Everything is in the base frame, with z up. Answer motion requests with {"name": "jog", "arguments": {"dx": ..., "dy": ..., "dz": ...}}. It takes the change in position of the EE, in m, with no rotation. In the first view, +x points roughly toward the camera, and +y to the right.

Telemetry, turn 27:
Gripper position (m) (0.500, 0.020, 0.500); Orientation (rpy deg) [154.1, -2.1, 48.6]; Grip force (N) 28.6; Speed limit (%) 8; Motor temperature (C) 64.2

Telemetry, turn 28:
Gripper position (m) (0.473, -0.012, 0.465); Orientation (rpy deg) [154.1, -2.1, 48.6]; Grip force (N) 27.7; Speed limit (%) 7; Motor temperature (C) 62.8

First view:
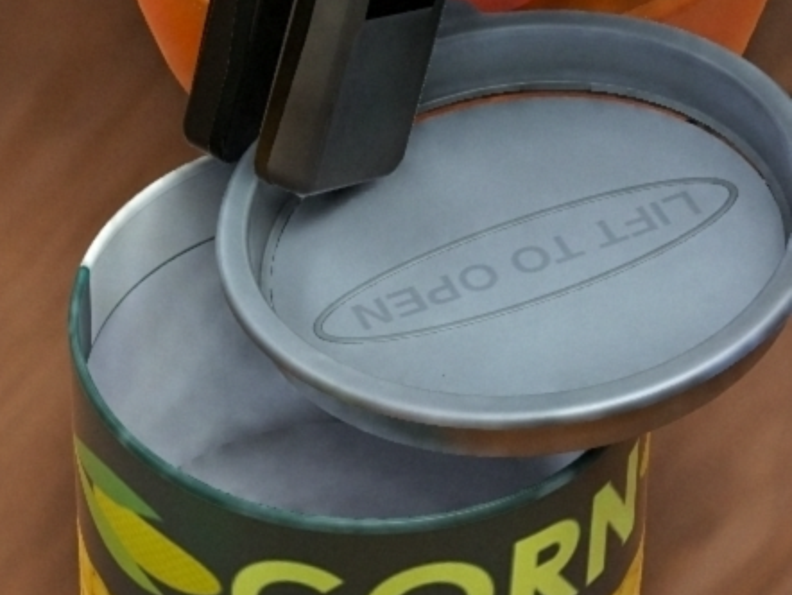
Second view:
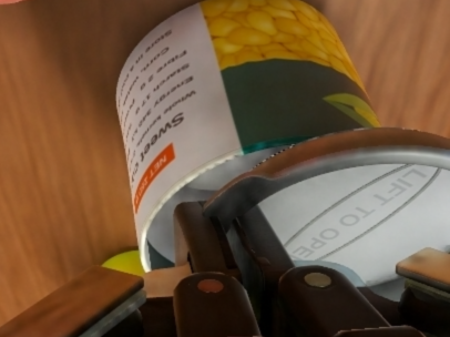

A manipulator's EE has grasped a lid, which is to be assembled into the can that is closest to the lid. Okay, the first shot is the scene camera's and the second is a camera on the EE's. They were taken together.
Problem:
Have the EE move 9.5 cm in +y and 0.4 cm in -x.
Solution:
{"name": "jog", "arguments": {"dx": -0.004, "dy": 0.095, "dz": 0.000}}
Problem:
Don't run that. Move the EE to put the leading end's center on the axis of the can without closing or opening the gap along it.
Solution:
{"name": "jog", "arguments": {"dx": 0.000, "dy": -0.018, "dz": 0.000}}
